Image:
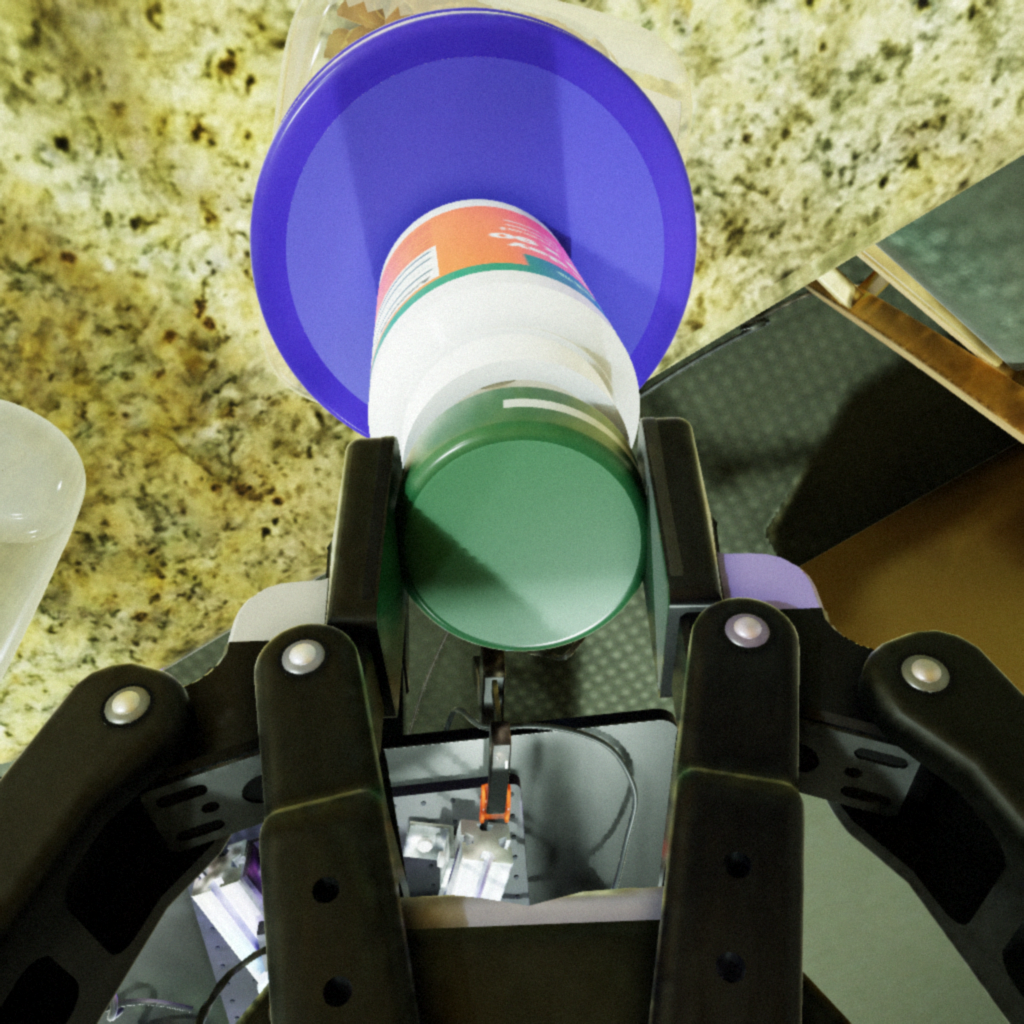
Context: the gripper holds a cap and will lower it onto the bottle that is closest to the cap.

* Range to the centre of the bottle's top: 16.1 cm
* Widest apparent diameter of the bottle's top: 231 px
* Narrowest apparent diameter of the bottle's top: 206 px
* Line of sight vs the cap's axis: 27°
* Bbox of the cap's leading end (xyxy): [399, 386, 641, 602]
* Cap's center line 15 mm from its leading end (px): (522, 548)
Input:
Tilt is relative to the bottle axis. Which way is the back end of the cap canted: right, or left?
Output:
It's canted left.
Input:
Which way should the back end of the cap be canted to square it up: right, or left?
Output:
It should be canted right.
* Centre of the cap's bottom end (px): (520, 500)
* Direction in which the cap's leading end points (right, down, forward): [-0.01, -0.47, 0.88]
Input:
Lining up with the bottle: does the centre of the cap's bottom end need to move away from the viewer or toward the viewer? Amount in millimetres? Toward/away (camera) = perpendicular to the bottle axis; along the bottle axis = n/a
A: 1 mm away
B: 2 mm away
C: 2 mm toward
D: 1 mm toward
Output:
C
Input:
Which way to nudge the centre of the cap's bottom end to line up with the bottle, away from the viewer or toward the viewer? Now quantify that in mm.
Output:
Toward, 2 mm
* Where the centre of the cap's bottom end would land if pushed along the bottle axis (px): (515, 479)
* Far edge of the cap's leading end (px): (544, 600)
